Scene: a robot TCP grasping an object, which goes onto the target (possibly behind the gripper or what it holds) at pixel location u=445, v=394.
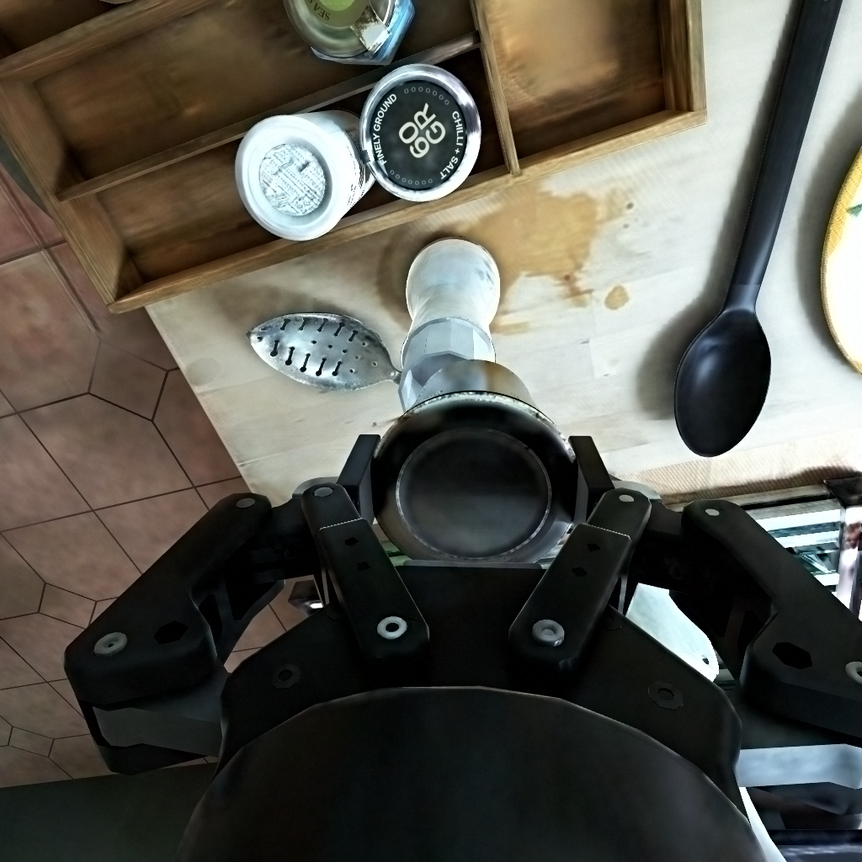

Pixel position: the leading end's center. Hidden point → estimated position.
(474, 415)

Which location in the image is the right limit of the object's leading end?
(534, 417)

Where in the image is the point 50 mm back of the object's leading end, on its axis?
(473, 477)

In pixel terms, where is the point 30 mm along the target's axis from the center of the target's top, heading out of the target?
(443, 430)

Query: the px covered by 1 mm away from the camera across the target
2.0

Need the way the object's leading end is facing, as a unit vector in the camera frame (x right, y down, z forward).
[0.08, -0.42, 0.90]

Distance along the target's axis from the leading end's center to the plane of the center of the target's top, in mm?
21.4 mm

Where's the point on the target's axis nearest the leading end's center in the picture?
(444, 419)

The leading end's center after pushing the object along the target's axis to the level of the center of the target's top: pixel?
(473, 391)

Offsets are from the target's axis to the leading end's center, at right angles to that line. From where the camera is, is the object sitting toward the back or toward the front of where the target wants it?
front

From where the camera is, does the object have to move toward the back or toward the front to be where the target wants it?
back

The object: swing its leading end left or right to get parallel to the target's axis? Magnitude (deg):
left, 1°

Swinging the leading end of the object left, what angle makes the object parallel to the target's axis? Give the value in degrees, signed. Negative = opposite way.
+1

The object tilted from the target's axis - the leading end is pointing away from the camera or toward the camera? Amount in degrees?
away, 6°

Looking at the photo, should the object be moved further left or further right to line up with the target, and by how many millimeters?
Further left, 12.0 mm

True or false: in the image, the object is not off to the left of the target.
True
